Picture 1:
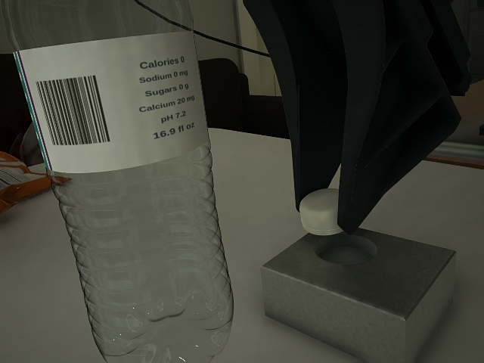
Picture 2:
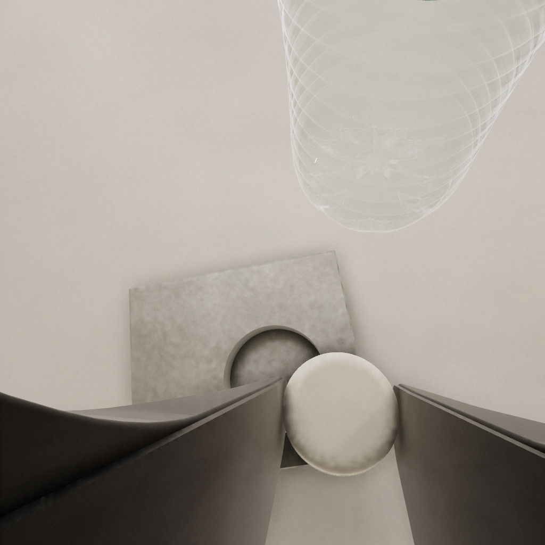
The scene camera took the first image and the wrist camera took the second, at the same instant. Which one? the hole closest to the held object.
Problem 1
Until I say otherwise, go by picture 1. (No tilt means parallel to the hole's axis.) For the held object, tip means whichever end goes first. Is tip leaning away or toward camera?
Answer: away
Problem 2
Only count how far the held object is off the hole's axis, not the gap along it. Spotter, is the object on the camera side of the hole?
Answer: No
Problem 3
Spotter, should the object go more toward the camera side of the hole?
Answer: Yes
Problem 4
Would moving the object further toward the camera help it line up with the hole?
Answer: Yes
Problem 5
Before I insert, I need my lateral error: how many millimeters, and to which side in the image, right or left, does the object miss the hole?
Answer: 7.8 mm, left
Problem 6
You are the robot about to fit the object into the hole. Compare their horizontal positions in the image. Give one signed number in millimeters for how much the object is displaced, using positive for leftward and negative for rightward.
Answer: +7.8 mm
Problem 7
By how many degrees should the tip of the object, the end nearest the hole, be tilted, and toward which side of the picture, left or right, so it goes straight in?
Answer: 7° to the left
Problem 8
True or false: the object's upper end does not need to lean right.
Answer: false
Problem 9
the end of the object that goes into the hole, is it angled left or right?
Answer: right
